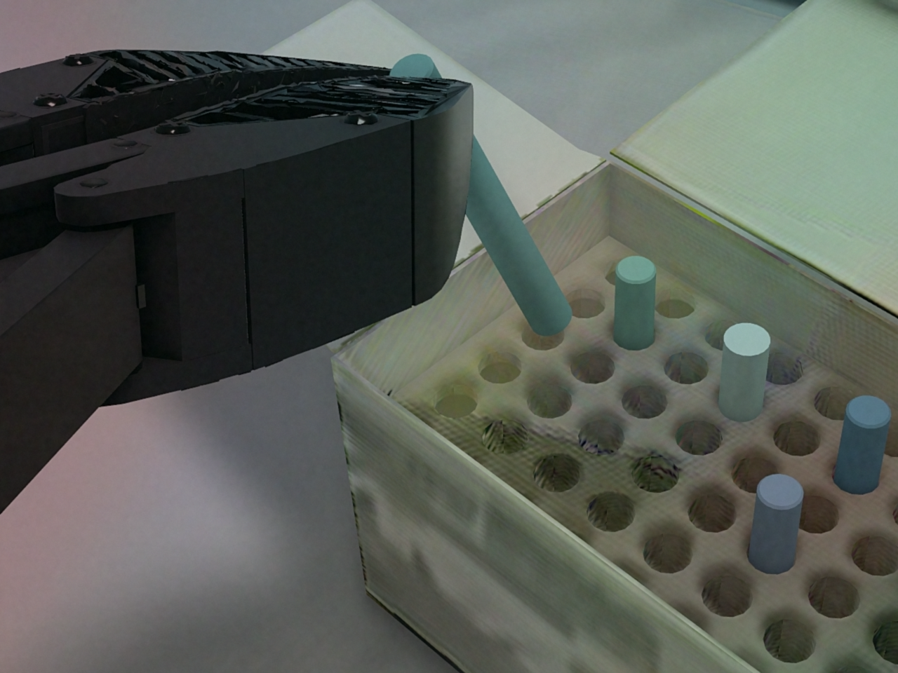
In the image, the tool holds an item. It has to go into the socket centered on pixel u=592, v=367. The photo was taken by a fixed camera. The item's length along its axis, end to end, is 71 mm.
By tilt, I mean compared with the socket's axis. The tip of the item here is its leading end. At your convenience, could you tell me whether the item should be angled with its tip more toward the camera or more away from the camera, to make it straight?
Toward
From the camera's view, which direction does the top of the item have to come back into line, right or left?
Right
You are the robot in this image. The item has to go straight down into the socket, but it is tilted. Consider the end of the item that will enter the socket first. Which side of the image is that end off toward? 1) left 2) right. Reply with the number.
2
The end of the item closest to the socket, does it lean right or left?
It leans right.
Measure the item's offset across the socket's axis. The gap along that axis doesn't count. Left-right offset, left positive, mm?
8.1 mm
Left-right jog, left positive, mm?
-8.1 mm
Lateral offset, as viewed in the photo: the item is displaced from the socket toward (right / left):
Left
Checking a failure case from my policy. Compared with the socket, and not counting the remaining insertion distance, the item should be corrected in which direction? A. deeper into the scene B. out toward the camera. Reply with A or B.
A
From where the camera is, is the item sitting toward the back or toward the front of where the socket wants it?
front
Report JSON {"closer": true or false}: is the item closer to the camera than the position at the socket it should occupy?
{"closer": true}
